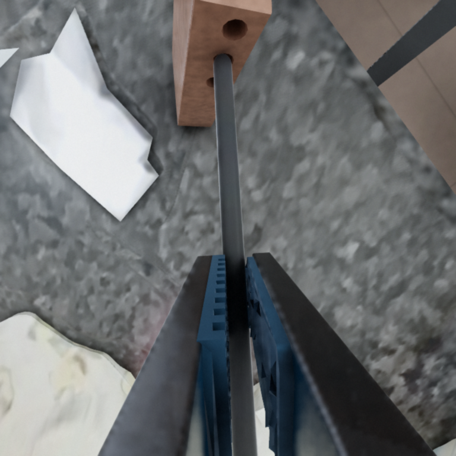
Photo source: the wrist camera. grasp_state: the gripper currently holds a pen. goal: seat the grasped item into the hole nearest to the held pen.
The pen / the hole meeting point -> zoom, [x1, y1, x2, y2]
[160, 30, 280, 150]
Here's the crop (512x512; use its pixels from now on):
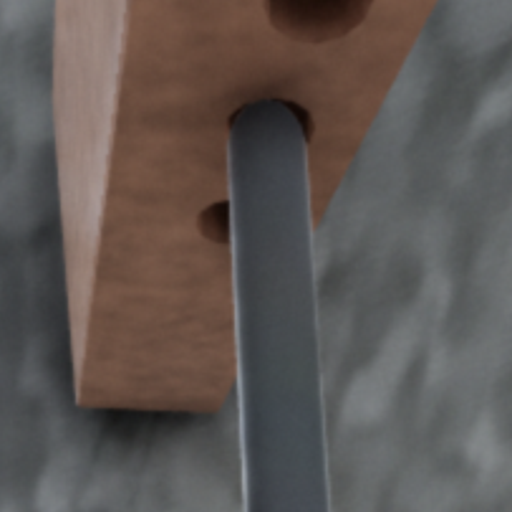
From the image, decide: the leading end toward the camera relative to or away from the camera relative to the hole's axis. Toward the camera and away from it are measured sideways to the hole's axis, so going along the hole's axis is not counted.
toward
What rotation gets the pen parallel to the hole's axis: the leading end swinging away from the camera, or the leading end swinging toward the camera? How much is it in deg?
toward, 16°
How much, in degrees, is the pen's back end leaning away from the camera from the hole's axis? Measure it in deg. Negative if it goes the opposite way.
-16
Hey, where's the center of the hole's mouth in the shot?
(269, 130)
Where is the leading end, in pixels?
(265, 129)
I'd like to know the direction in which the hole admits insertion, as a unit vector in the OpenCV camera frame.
[-0.06, -0.99, -0.11]
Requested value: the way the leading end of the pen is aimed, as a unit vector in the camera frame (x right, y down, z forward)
[-0.05, -0.98, 0.18]
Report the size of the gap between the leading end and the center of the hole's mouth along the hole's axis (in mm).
1.6 mm
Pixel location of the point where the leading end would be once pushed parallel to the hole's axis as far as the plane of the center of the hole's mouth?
(264, 110)
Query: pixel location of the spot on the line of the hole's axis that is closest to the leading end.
(270, 148)
